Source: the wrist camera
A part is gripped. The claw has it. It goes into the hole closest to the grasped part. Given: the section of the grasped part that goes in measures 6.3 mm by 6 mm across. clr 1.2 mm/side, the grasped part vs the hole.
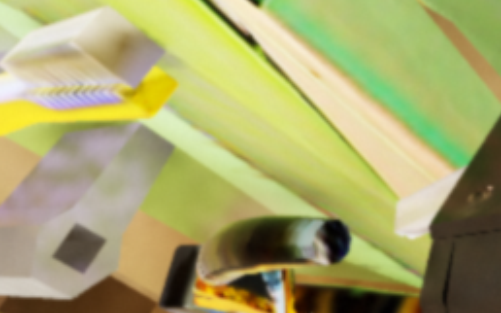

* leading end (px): [402, 220]
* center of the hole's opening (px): [79, 248]
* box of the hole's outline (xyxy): [51, 222, 107, 274]
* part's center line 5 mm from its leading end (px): [424, 210]
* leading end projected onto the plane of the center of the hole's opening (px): [111, 229]

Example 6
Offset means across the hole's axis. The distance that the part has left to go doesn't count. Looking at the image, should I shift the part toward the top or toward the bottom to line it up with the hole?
Shift it toward the bottom of the image.

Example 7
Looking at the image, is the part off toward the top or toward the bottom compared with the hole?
It's off toward the top of the image.

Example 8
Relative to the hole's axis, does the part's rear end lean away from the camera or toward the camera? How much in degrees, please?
away, 7.5°

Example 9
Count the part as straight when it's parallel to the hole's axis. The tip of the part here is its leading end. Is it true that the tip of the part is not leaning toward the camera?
No

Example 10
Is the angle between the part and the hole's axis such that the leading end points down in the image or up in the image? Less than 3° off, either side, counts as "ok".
down

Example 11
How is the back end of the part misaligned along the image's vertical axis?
Tilted up

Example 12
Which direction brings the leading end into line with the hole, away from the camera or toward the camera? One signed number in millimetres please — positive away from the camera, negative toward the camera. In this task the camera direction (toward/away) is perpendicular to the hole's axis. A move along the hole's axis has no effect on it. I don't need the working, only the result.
-6.3

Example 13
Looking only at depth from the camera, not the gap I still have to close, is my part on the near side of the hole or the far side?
It's on the far side.

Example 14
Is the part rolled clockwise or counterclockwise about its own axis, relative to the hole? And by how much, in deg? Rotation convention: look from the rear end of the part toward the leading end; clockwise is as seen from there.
counterclockwise, 3.1°
